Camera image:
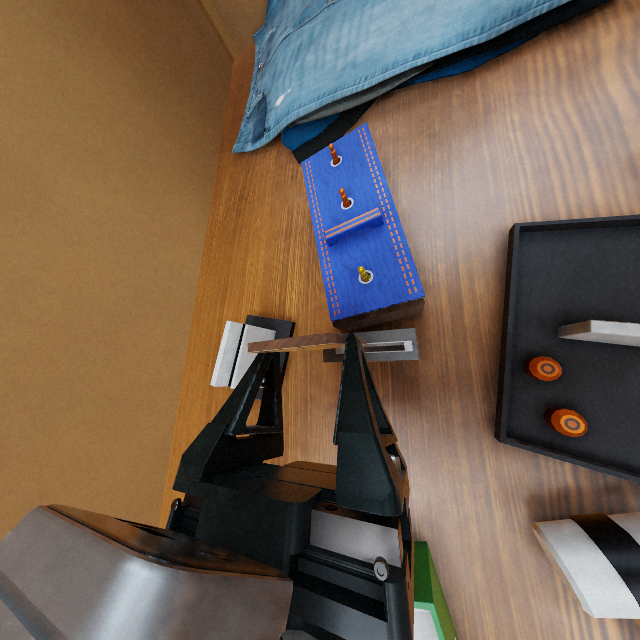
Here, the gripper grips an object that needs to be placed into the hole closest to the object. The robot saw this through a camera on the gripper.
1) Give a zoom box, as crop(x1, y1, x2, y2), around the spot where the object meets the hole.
crop(230, 230, 420, 420)
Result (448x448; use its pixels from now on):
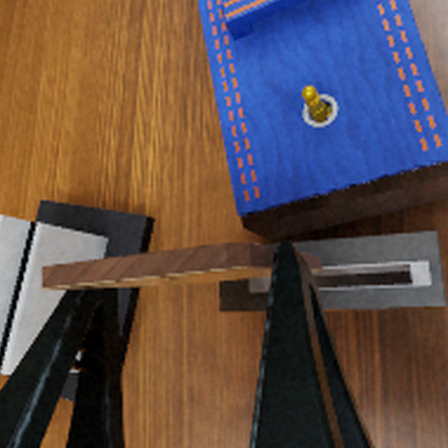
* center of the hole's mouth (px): (332, 277)
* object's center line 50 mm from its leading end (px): (211, 269)
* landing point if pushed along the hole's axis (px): (257, 271)
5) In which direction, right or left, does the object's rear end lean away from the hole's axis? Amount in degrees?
right, 1°
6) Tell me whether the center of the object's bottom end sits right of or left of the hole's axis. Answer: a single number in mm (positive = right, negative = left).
-32.2
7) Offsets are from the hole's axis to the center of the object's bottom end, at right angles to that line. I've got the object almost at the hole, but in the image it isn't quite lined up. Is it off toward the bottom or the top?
top
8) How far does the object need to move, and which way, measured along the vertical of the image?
3.9 mm toward the bottom
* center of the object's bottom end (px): (255, 270)
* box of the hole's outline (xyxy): [262, 263, 412, 290]
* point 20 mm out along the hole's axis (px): (323, 274)
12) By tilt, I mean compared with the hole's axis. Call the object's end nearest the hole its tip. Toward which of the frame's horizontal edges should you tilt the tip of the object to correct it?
Toward the bottom edge
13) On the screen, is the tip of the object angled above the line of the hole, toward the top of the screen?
Yes
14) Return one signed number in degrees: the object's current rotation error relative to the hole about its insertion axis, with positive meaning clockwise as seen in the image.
-2
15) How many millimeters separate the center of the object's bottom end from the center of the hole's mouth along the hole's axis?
Hard to tell when looking along the axis: roughly 0 to 10 mm. A side view would settle it.
